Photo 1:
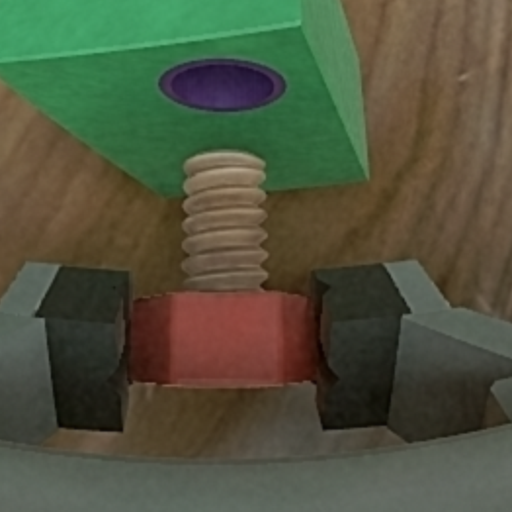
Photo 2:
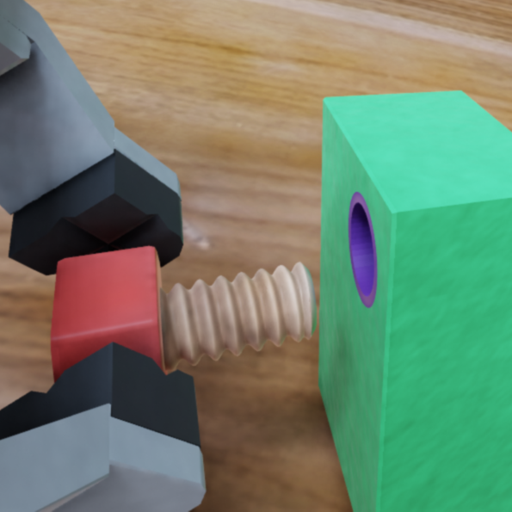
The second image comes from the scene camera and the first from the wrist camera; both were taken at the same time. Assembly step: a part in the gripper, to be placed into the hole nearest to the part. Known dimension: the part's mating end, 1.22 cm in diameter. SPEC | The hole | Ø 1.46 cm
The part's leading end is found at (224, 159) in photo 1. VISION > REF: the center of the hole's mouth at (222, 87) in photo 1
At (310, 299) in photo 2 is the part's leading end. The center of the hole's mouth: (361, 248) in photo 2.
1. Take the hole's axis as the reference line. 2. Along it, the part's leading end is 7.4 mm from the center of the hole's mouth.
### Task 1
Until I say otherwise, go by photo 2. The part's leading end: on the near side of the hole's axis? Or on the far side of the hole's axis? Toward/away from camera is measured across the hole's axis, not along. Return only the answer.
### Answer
far side
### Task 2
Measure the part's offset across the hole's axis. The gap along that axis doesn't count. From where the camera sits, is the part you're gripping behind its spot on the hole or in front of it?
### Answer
Behind
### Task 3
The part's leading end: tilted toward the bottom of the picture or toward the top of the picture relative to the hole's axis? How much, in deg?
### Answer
1° up
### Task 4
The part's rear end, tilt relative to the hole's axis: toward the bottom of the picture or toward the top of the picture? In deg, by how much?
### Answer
1° down
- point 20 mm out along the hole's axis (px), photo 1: (218, 226)
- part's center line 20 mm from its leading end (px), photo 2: (173, 326)
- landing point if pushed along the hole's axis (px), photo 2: (355, 291)
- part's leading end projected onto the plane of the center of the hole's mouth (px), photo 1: (225, 114)
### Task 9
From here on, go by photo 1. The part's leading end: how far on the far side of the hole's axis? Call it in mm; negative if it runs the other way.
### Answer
10.0
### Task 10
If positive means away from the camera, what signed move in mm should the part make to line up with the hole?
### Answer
-10.0 mm
